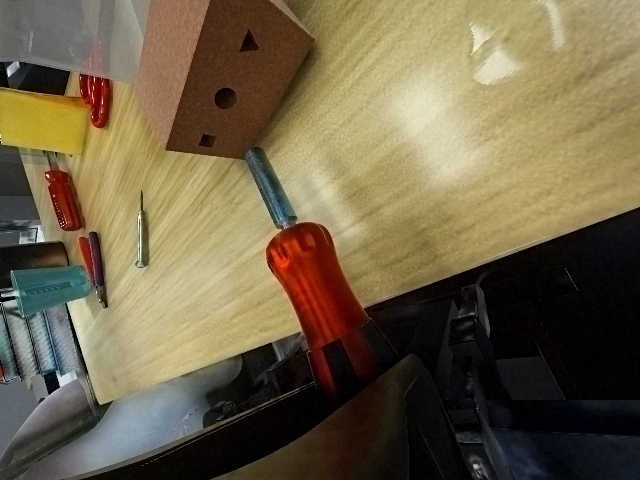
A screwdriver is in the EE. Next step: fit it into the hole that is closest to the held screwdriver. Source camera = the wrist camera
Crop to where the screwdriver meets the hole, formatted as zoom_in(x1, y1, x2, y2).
zoom_in(140, 80, 320, 260)
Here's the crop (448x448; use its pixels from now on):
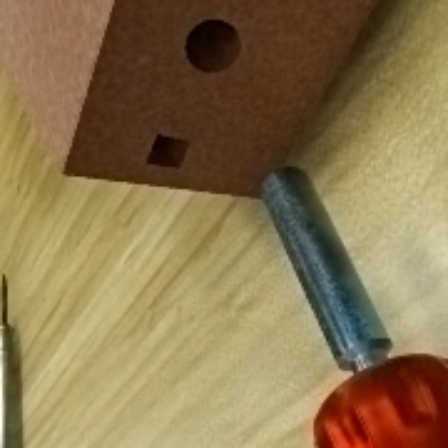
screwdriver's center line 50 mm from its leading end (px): (388, 403)
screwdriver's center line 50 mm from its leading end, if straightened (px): (419, 395)
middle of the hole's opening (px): (213, 47)

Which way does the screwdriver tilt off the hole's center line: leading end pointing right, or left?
right

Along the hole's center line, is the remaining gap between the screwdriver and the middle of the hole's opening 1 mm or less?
no
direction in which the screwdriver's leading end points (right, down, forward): [-0.43, -0.85, 0.30]
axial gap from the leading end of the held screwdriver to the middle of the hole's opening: 33.9 mm

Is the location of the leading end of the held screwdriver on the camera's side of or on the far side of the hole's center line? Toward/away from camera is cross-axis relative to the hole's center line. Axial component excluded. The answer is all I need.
far side
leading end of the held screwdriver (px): (285, 185)

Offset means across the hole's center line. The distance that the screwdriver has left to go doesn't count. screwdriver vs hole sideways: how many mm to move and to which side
3.0 mm, right
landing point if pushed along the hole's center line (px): (208, 65)
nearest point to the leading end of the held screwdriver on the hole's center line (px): (293, 169)

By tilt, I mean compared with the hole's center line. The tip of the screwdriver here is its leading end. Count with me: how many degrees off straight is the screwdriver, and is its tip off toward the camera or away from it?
5 degrees, away from the camera.

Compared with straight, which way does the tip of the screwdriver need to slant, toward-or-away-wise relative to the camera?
Toward the camera
